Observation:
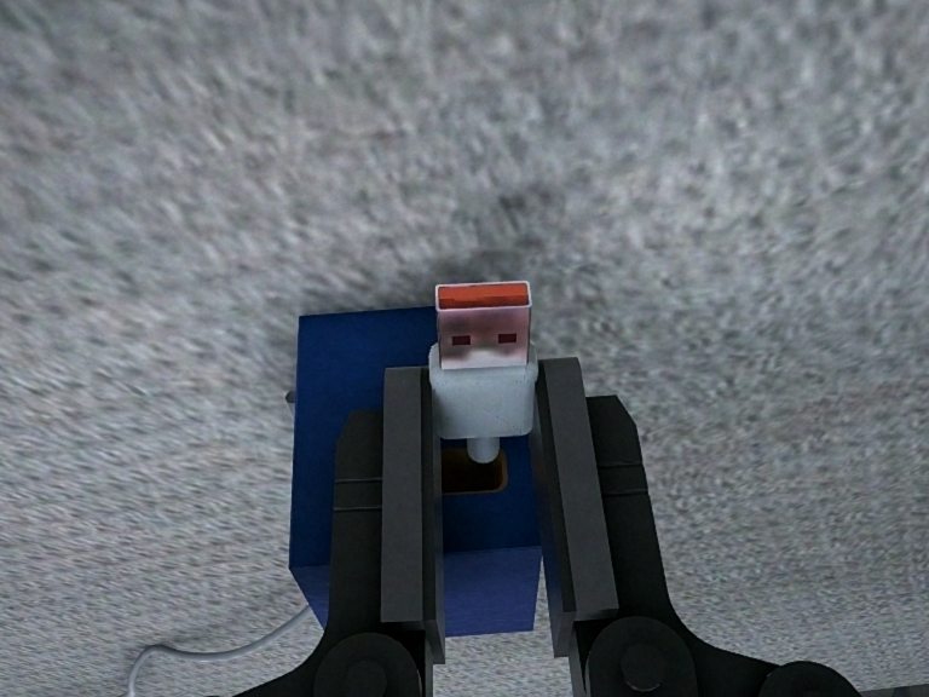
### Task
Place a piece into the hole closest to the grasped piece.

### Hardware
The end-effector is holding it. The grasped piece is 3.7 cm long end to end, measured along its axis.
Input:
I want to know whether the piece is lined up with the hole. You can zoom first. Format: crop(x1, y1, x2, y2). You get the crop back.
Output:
crop(350, 220, 620, 490)
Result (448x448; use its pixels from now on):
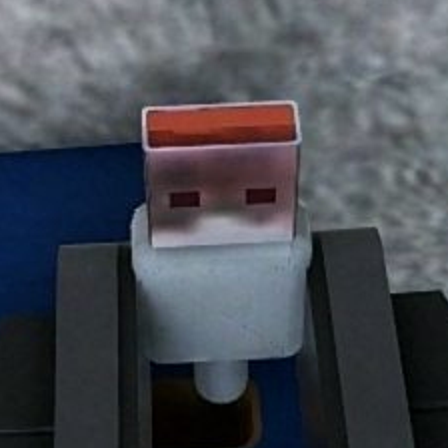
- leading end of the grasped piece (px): (221, 382)
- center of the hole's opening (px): (173, 416)
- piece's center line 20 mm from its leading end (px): (220, 257)
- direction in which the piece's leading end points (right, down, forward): [0.02, 0.62, 0.78]
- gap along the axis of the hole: 7.3 mm
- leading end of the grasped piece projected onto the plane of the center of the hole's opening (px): (221, 415)
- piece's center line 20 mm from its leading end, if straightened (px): (218, 275)
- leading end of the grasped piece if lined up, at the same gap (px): (170, 382)
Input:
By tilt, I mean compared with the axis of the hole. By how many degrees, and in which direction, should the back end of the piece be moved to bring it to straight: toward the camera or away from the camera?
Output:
5°, toward the camera
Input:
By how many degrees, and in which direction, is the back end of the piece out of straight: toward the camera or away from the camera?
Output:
5°, away from the camera
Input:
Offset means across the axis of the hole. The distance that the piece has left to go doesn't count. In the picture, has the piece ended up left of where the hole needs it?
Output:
No
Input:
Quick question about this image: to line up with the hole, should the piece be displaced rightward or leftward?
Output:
It should be displaced leftward.
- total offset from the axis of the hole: 4.8 mm
